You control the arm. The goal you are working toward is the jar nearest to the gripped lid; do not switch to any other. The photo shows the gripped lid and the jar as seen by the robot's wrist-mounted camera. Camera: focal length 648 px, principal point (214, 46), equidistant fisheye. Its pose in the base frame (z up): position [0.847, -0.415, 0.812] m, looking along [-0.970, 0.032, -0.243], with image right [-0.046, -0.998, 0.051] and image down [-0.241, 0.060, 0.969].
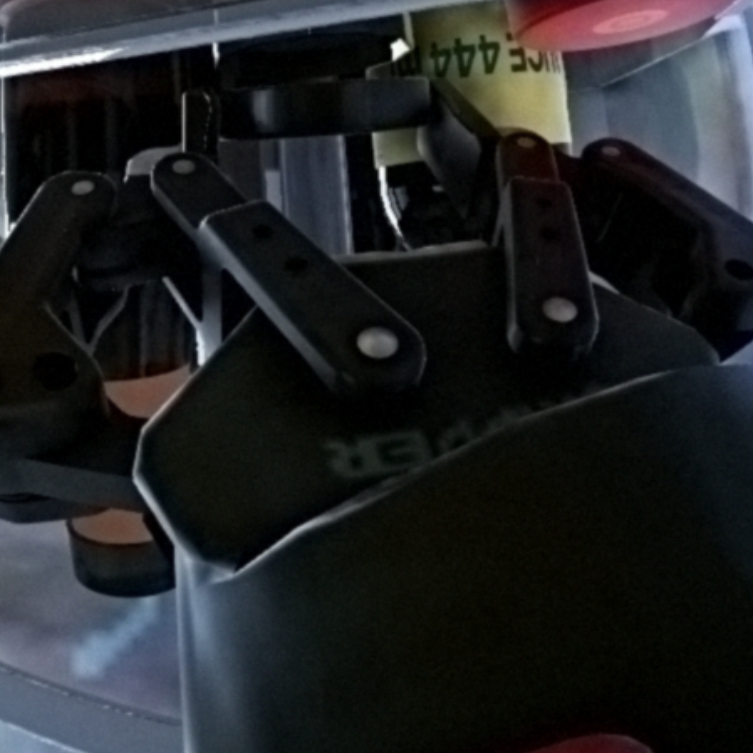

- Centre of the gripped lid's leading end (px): (316, 87)
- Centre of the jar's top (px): (314, 60)
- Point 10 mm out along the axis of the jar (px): (317, 98)
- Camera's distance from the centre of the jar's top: 16.9 cm
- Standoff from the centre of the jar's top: 0.68 cm
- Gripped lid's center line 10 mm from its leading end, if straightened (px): (319, 125)
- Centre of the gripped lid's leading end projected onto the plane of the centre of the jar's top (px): (314, 62)
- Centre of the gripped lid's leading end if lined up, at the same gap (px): (316, 85)
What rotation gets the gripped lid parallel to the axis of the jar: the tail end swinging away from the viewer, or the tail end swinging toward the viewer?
Toward
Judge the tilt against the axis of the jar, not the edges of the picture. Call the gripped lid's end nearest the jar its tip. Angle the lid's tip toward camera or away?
away
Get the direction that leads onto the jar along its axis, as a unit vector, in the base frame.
[0.00, 0.00, -1.00]
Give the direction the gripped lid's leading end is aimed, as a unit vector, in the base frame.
[0.13, 0.00, -0.99]
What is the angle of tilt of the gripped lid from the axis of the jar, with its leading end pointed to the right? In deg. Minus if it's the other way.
1
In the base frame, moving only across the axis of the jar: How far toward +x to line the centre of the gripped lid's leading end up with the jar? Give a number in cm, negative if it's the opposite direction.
0.23
